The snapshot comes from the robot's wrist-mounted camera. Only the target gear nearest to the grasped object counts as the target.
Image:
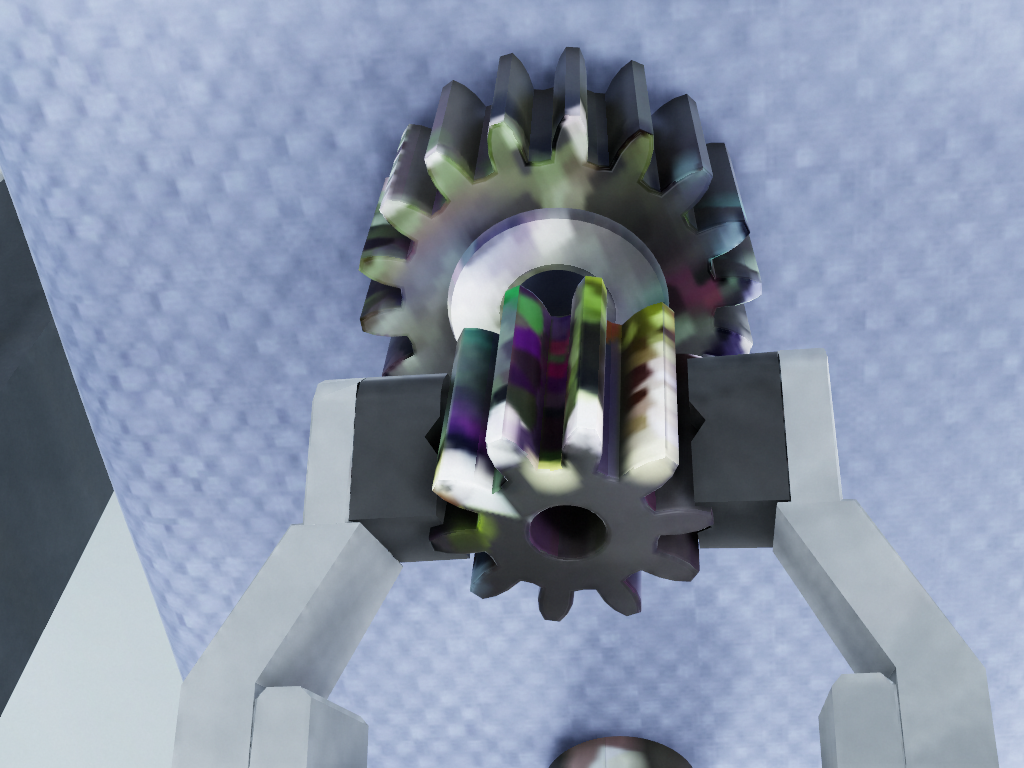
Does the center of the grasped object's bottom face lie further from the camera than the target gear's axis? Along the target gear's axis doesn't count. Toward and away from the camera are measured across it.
Yes

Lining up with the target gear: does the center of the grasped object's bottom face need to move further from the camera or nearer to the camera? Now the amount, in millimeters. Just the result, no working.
Nearer, 3 mm

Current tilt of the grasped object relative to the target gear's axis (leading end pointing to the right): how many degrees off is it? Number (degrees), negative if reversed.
2

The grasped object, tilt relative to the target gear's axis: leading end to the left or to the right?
Right

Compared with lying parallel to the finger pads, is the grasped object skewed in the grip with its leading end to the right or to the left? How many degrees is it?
0°

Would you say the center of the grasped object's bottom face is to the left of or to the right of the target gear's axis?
Right

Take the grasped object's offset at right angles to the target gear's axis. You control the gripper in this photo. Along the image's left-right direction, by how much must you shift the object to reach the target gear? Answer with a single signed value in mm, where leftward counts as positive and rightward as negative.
+2 mm

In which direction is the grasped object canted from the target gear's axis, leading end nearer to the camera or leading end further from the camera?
Nearer

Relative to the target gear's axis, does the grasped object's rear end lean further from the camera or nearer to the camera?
Further
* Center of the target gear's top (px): [557, 316]
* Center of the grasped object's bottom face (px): [577, 376]
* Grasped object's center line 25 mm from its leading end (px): [567, 533]
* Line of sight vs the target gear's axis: 30°
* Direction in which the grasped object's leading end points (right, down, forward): [0.08, -0.66, 0.75]

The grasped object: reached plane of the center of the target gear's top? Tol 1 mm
No
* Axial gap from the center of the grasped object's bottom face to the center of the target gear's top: 9 mm
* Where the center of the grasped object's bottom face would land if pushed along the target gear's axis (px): [577, 338]
